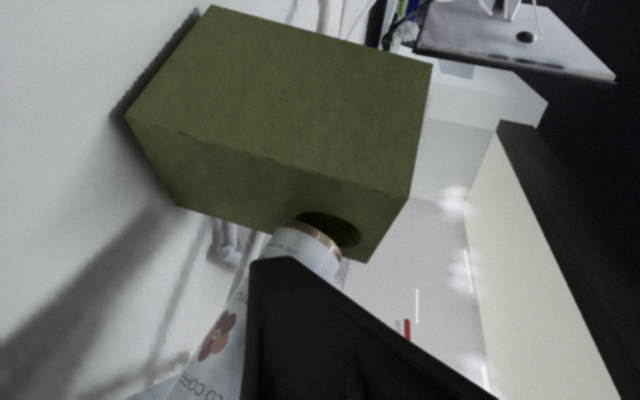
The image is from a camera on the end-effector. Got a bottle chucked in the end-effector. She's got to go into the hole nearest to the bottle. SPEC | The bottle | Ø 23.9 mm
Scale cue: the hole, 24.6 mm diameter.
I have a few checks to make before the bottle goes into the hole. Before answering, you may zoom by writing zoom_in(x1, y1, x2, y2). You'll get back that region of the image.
zoom_in(150, 120, 430, 400)
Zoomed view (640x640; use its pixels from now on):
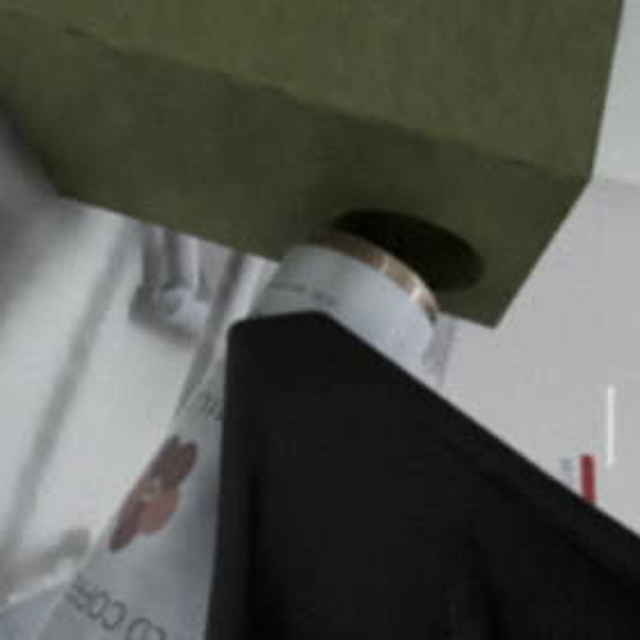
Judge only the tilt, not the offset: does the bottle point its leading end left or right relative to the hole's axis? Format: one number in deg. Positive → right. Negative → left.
12
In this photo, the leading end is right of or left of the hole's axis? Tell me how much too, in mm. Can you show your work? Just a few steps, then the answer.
Leading end at (370, 276), hole at (405, 253)
Gap along the axis ≈ 6.2 mm
Pushed straight in, it lands at (382, 239)
Its miss has a component of 26.8 px left
Scale that way ≈ 6.61 px/mm
Offset = 26.8 / 6.61 = 4.1 mm
Answer: Left, 4.1 mm
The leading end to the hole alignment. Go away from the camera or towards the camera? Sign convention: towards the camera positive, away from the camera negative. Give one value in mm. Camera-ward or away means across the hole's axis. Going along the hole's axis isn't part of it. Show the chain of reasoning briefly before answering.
Leading end at (370, 276), hole at (405, 253)
Gap along the axis ≈ 6.2 mm
Pushed straight in, it lands at (382, 239)
Its miss has a component of 6.1 px towards the camera
Scale that way ≈ 2.82 px/mm
Offset = 6.1 / 2.82 = 2.2 mm
Answer: -2.2
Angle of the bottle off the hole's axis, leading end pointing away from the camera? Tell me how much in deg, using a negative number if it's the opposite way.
1
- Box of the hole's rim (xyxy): [328, 209, 484, 291]
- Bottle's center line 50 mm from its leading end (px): (165, 621)
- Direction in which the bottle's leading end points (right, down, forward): [0.46, -0.74, 0.49]
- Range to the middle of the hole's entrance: 12.2 cm
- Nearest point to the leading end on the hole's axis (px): (394, 289)
